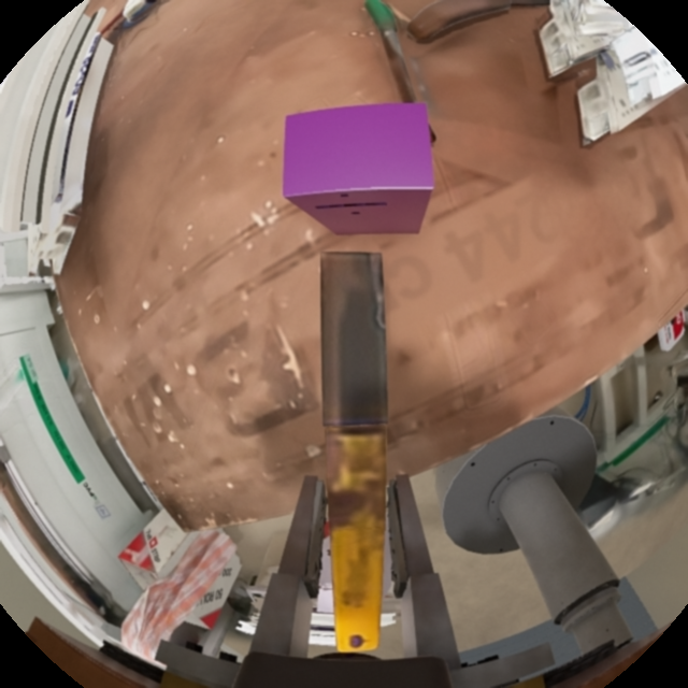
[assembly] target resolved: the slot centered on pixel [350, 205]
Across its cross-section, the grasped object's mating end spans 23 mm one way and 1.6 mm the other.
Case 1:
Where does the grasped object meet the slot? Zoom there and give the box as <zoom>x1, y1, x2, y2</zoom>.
<zoom>250, 160, 560, 470</zoom>
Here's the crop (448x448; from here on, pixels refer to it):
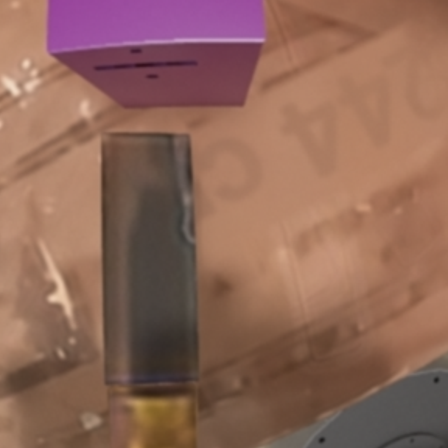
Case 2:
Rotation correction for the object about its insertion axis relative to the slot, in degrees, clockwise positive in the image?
-15.5
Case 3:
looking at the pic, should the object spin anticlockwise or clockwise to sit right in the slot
anticlockwise
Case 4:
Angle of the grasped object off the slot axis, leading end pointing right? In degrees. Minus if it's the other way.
-1.0
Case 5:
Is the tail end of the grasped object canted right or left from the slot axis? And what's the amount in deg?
right, 1.0°
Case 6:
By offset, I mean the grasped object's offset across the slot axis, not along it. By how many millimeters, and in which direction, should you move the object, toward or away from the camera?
9 mm toward the camera
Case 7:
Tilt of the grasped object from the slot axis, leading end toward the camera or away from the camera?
away
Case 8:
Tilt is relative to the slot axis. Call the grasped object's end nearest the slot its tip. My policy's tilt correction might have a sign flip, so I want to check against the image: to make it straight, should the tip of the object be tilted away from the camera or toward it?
The tip should be tilted toward the camera.
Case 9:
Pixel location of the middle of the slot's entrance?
(144, 65)
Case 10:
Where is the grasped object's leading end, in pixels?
(145, 133)
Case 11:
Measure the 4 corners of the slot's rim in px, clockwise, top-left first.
(92, 66), (196, 61), (197, 65), (96, 70)
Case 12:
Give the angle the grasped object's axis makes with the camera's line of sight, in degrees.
67.4°
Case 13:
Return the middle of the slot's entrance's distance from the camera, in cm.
10.7 cm
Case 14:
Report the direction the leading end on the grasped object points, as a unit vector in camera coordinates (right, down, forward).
[-0.02, -1.00, 0.09]
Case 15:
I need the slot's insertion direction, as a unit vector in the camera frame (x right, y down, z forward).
[-0.01, -0.98, -0.19]
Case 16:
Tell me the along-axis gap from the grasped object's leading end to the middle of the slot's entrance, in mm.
16 mm
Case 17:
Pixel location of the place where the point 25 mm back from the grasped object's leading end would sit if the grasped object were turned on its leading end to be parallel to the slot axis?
(146, 229)
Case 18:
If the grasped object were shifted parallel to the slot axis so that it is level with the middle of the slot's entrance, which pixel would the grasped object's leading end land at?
(145, 73)
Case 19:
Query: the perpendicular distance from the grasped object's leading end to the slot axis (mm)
9 mm
